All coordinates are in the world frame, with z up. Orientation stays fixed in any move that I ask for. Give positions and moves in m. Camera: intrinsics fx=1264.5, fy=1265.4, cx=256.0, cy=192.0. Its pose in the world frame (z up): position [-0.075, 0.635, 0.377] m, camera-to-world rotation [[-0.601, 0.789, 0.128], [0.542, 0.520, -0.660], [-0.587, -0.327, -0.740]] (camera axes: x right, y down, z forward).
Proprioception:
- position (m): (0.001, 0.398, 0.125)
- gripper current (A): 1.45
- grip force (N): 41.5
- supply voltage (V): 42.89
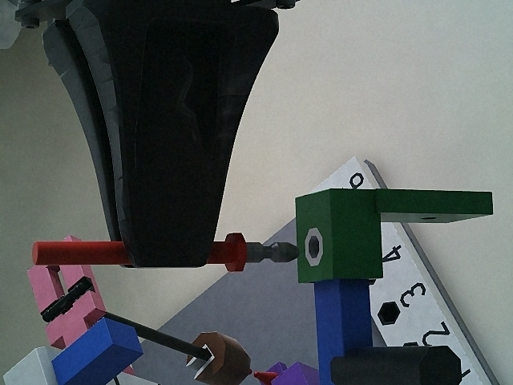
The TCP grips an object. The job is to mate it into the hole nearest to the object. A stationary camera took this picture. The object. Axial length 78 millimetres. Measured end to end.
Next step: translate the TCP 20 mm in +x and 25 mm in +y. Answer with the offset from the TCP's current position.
(0.020, 0.025, 0.000)
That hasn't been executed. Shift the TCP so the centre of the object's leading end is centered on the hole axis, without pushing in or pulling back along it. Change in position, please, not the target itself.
(-0.001, -0.001, 0.001)
